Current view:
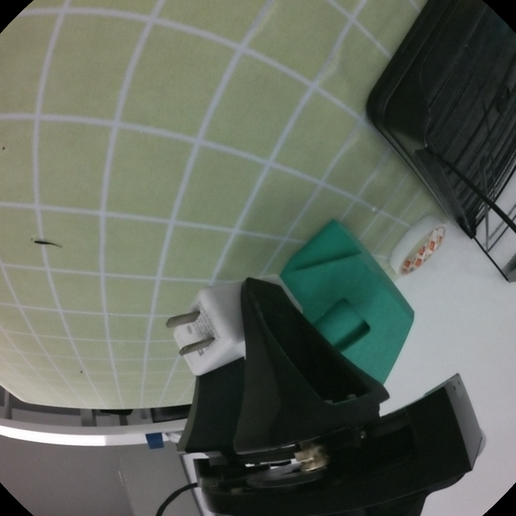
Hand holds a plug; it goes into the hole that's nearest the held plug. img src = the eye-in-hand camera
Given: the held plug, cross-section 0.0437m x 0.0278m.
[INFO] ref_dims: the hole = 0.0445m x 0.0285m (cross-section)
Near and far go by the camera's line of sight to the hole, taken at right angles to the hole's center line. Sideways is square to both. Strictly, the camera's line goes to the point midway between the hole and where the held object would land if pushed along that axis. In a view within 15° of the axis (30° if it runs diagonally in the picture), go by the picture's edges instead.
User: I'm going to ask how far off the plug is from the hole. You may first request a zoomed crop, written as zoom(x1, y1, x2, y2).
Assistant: zoom(180, 140, 500, 460)
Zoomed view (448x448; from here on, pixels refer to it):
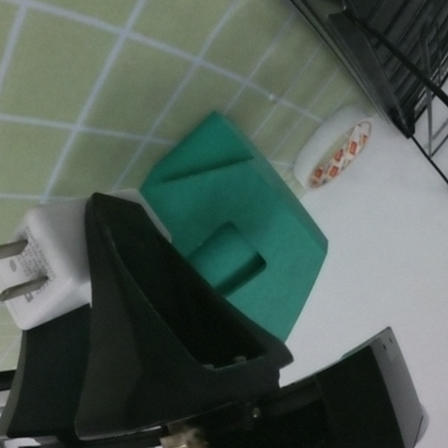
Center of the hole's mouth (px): (215, 270)
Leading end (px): (126, 241)
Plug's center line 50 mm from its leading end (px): (30, 273)
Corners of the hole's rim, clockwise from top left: (167, 272), (228, 217), (269, 265), (201, 314)
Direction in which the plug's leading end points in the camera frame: [0.66, -0.05, 0.75]
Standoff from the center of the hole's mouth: 27.6 mm
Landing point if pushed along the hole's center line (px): (158, 225)
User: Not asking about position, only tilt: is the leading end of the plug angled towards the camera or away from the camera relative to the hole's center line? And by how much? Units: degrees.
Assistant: Towards, 0.6°
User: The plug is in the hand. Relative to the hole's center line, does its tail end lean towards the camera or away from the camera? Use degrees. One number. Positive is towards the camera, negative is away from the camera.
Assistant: -0.6
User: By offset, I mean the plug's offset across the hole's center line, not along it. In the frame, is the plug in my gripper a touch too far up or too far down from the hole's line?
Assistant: up
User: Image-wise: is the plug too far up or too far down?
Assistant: Too far up
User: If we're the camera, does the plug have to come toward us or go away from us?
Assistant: toward us
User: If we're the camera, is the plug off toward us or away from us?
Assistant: away from us
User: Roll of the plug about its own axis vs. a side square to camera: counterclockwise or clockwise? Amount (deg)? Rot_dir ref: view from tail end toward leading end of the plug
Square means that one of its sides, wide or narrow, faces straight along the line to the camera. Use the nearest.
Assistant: Counterclockwise, 18.1°
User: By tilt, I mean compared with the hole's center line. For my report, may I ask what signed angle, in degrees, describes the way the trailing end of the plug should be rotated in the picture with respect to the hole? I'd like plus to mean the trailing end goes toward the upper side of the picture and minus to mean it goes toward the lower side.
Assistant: -3.7°
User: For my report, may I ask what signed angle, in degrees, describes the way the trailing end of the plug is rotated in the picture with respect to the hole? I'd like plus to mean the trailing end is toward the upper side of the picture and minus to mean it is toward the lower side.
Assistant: +3.7°
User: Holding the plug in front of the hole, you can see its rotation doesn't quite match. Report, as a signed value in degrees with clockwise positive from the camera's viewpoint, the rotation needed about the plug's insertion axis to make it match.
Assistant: -2.1 degrees
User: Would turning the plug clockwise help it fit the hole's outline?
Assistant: No.
